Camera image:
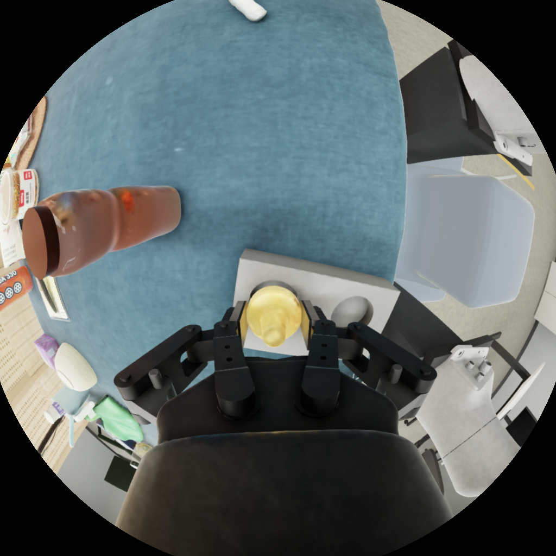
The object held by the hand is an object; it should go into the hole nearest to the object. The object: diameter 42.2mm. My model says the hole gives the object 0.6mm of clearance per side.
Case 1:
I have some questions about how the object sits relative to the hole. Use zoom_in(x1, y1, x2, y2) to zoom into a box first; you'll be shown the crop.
zoom_in(210, 250, 350, 390)
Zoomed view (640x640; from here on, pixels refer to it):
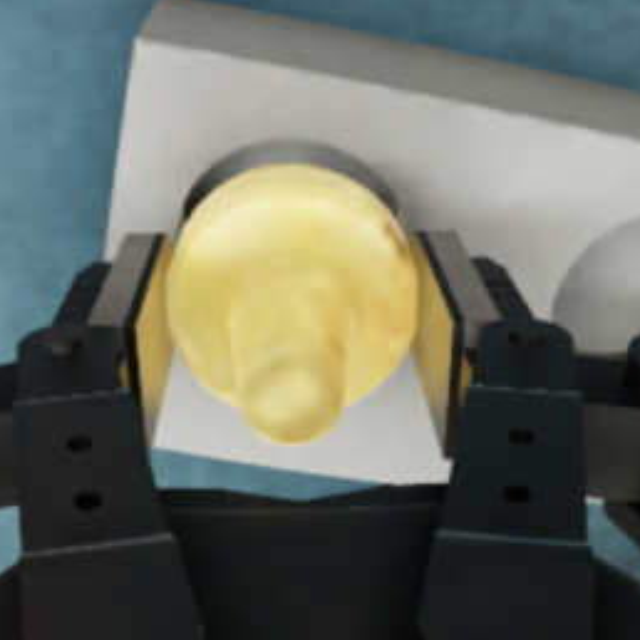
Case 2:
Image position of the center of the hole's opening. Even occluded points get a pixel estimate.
(289, 247)
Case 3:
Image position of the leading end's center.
(291, 278)
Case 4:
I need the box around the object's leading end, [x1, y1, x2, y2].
[173, 162, 410, 385]
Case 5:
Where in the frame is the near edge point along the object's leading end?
(293, 161)
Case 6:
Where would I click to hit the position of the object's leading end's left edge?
(172, 276)
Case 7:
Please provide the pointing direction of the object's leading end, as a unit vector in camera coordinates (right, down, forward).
[-0.02, -0.18, 0.98]
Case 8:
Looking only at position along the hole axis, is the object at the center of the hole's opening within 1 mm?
no
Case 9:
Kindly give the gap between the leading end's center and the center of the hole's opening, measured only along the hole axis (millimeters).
11.3 mm
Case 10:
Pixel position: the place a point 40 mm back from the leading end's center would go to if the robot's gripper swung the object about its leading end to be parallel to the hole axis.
(290, 424)
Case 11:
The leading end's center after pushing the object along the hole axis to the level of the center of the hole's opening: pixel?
(291, 247)
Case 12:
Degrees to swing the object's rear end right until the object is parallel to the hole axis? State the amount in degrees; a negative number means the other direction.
-0.5
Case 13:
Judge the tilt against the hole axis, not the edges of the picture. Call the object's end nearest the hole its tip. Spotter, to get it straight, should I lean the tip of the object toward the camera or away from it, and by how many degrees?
Toward the camera, 11.0°
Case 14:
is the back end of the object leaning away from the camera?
no
